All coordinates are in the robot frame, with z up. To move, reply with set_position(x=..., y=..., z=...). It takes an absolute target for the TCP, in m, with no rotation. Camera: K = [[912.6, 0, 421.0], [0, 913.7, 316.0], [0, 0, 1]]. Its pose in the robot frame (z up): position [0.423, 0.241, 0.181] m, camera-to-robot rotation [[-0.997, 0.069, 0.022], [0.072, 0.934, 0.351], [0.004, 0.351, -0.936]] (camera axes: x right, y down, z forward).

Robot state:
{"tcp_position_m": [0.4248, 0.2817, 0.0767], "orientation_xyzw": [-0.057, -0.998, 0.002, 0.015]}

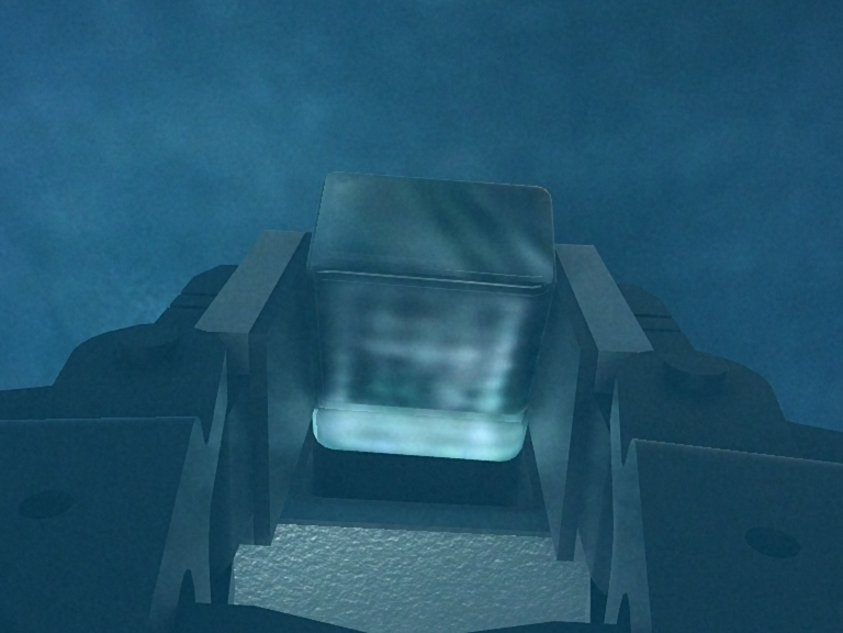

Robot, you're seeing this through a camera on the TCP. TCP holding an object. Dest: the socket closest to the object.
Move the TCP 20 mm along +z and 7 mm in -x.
set_position(x=0.4178, y=0.2817, z=0.0967)
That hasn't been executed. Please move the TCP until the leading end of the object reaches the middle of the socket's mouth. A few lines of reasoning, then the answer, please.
Now at [0.4248, 0.2817, 0.0767]
Move by [0.0009, 0.0105, -0.0042]
x: 0.4248 + 0.0009 = 0.4257
y: 0.2817 + 0.0105 = 0.2922
z: 0.0767 - 0.0042 = 0.0725
=> set_position(x=0.4257, y=0.2922, z=0.0725)
